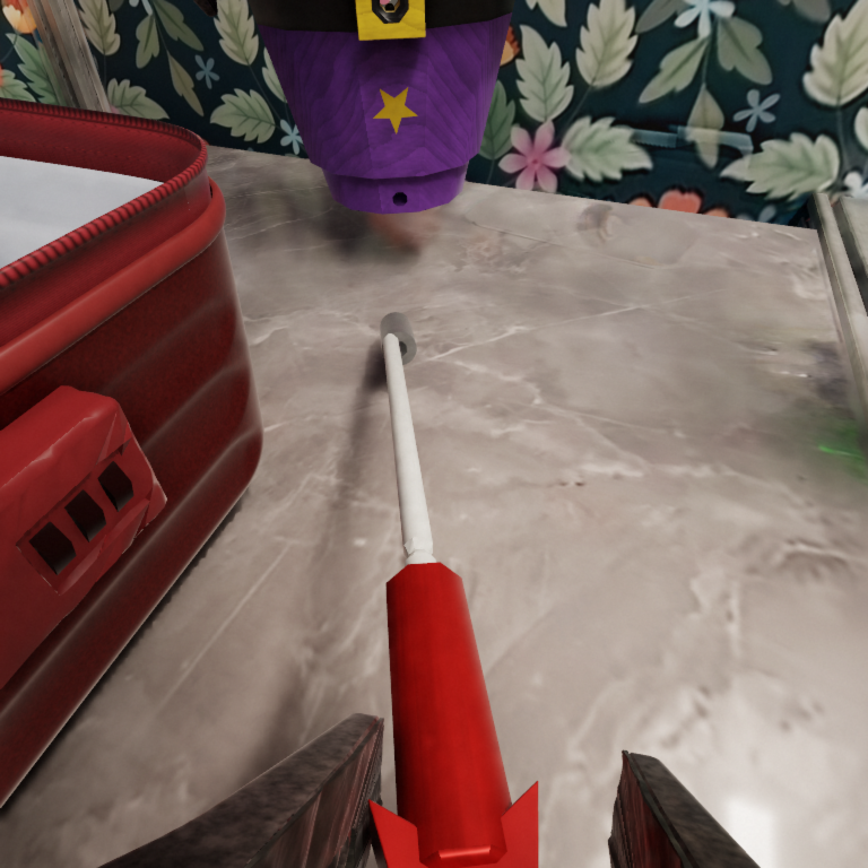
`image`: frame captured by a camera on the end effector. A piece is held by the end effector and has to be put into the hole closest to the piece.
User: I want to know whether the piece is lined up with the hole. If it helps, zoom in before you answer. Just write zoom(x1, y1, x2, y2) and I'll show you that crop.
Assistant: zoom(330, 290, 450, 410)
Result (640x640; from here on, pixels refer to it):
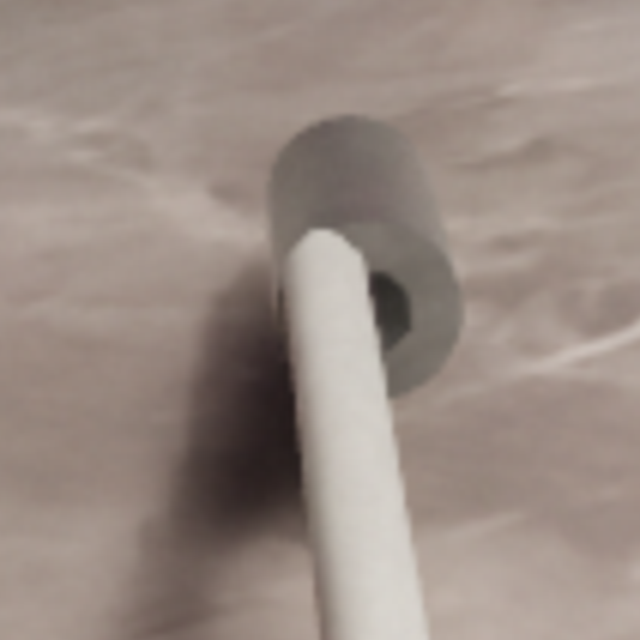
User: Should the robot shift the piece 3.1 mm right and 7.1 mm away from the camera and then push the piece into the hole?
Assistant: Not yet. Tilt the piece's rear end 3 degrees towards the camera, pivoting on its leading end. Then make that move, and slide it straight in.
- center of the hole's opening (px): (370, 313)
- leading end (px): (319, 240)
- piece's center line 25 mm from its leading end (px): (334, 350)
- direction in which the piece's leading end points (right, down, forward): [-0.11, -0.47, 0.88]
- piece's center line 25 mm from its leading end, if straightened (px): (331, 333)
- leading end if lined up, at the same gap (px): (371, 320)
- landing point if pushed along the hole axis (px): (318, 233)
